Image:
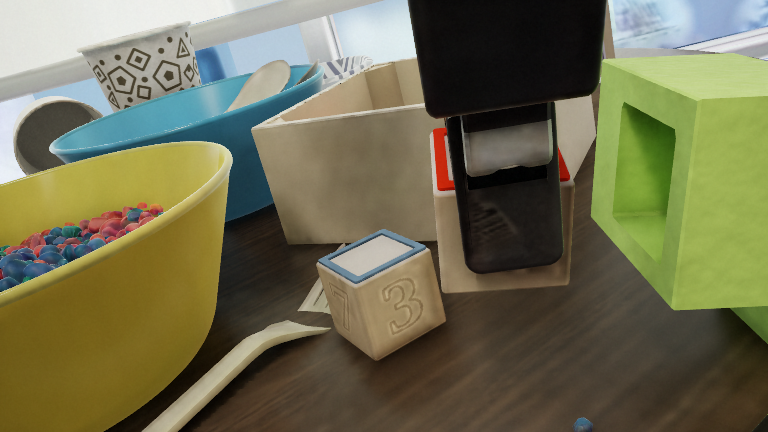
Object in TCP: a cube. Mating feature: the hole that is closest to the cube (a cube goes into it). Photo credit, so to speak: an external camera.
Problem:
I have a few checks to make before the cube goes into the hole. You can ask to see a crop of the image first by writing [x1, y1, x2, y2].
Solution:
[400, 10, 760, 370]
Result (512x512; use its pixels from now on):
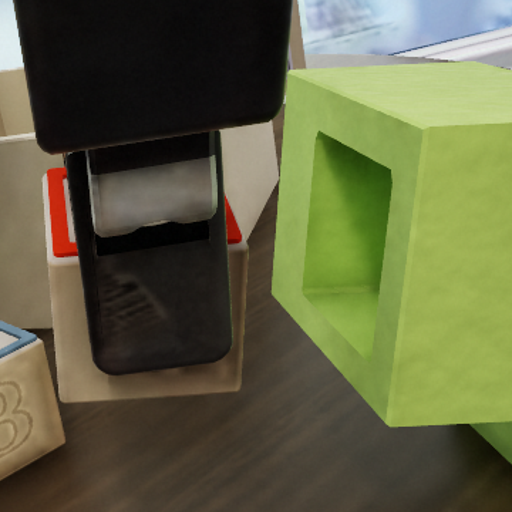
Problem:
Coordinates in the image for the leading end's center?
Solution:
(227, 270)
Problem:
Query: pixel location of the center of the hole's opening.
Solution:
(341, 240)
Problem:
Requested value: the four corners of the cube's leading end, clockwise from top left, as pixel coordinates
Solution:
(213, 151), (250, 240), (241, 395), (209, 293)
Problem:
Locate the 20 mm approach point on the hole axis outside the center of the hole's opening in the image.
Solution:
(222, 245)
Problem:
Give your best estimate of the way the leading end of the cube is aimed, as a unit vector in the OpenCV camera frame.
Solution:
[0.99, -0.08, -0.09]
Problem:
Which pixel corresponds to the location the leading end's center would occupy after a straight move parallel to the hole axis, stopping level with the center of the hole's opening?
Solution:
(336, 265)
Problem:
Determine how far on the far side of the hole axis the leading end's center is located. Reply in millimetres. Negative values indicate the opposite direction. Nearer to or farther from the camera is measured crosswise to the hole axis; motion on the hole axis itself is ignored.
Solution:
+2.6
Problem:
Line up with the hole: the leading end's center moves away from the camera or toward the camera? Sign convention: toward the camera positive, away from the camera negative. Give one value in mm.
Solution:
+2.6
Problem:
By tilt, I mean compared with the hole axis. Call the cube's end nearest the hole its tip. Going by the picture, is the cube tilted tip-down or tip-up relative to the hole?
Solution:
tip-up
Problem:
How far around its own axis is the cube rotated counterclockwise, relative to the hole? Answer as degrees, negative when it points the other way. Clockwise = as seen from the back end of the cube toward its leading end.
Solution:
-13
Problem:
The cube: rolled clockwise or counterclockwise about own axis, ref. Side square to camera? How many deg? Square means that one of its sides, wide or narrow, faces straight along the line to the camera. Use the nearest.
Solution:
Clockwise, 34°
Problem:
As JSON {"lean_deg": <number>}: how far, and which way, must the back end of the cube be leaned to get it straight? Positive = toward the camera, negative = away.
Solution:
{"lean_deg": 5}
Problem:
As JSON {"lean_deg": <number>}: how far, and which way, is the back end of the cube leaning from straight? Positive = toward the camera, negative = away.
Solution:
{"lean_deg": -5}
